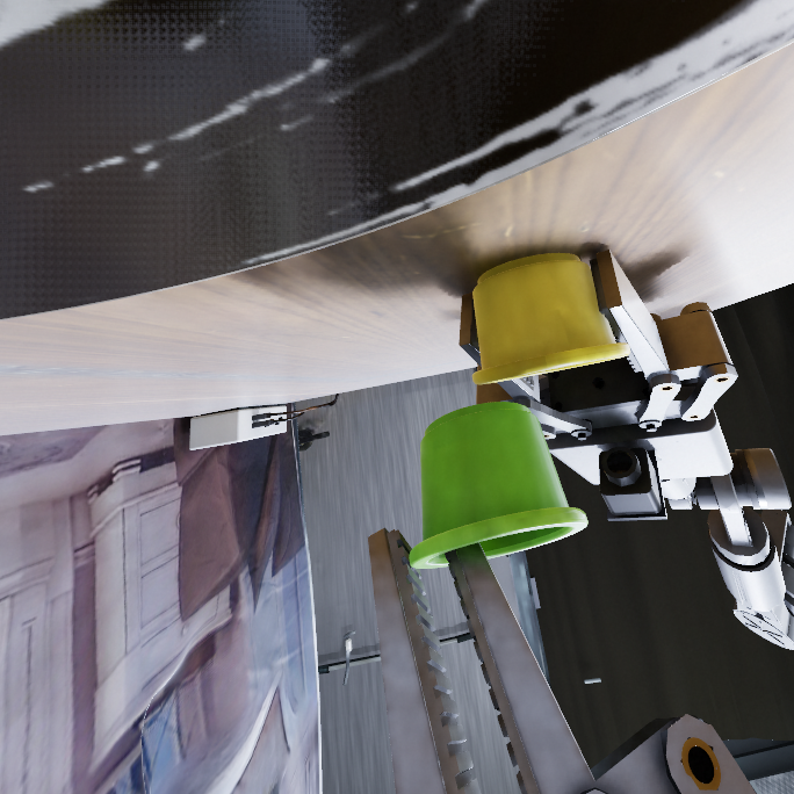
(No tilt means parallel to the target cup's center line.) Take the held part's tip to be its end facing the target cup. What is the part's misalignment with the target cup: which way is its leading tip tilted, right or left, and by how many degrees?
Left, 3 degrees

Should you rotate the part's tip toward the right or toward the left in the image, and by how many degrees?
Toward the right, 3°

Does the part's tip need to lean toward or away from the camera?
It needs to lean toward the camera.

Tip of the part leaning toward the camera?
No

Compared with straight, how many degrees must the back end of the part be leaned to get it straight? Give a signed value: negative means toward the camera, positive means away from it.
+24°

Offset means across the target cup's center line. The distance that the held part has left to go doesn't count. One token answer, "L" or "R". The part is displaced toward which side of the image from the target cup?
L

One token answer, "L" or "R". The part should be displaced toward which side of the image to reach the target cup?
R
